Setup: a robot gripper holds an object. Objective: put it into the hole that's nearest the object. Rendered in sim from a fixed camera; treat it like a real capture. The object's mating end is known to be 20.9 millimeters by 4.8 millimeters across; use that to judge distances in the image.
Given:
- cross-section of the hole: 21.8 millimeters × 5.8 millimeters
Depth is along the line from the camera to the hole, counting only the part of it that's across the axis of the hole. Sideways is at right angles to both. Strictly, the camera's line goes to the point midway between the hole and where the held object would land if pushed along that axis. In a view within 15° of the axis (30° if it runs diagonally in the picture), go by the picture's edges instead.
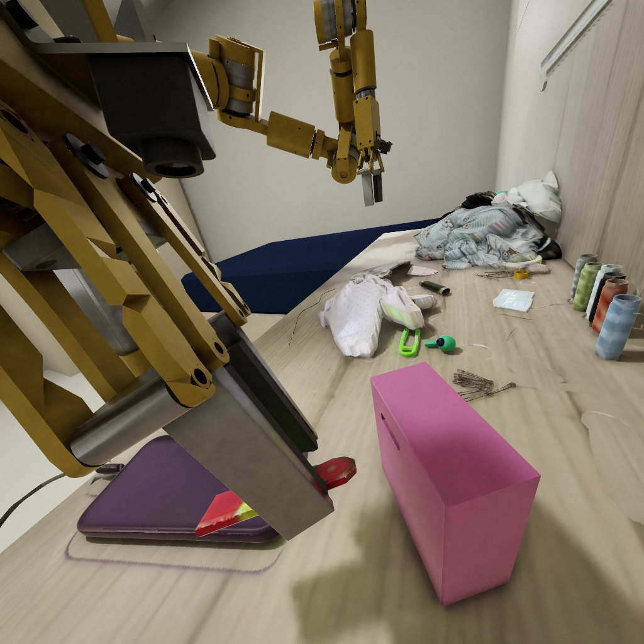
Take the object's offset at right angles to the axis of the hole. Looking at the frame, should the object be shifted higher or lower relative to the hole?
Higher
